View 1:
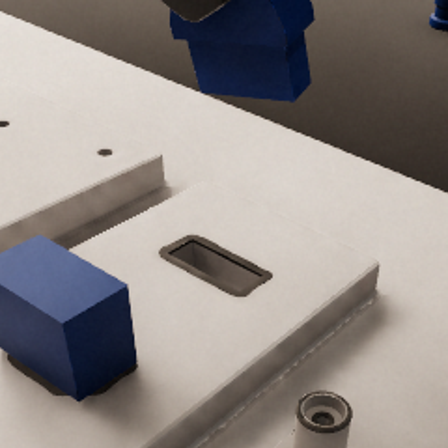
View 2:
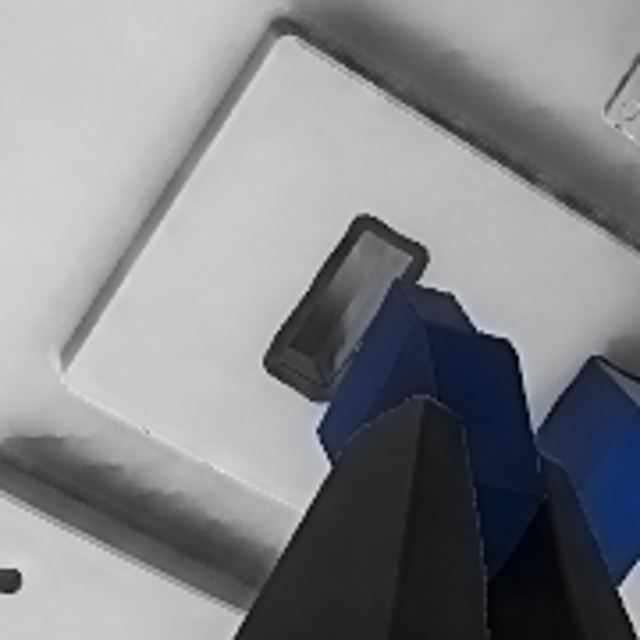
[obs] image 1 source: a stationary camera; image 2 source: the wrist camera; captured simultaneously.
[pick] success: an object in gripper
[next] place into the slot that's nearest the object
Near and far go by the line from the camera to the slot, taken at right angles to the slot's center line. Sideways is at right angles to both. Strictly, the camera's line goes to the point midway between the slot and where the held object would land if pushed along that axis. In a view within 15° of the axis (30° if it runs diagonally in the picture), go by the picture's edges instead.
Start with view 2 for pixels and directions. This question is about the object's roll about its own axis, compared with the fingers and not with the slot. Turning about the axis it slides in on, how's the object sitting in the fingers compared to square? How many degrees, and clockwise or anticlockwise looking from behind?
13 degrees anticlockwise
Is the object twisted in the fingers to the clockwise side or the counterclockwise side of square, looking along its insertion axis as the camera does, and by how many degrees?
the counterclockwise side, 13 degrees
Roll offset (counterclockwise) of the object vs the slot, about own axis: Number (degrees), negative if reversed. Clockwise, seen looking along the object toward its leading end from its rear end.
11
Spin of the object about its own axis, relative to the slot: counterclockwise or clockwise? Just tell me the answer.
Counterclockwise
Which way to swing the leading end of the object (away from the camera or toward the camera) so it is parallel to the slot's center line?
Away
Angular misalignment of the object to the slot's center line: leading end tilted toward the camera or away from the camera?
Toward
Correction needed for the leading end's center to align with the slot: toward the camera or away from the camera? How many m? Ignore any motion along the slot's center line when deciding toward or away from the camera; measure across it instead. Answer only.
Away, 0.008 m
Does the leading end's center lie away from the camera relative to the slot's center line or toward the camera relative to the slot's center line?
Toward
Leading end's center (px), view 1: (255, 87)
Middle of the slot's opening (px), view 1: (215, 264)
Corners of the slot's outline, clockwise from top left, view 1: (166, 253), (192, 238), (264, 275), (239, 292)
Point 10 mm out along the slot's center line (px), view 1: (214, 220)
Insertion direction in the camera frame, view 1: [-0.08, 0.73, 0.68]
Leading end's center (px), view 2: (384, 364)
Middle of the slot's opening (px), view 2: (346, 310)
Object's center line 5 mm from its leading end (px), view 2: (399, 393)
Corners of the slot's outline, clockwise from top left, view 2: (365, 228), (416, 258), (327, 391), (276, 362)
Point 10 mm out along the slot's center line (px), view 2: (363, 340)
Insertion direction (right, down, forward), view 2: [-0.18, -0.22, 0.96]
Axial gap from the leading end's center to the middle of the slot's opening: 0.035 m
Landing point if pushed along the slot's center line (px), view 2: (319, 256)
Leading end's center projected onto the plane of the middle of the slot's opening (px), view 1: (251, 258)
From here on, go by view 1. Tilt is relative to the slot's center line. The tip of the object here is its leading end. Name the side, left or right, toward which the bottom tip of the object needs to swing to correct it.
left
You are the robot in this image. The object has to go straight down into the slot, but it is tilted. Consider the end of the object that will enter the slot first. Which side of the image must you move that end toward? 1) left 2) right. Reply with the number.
1
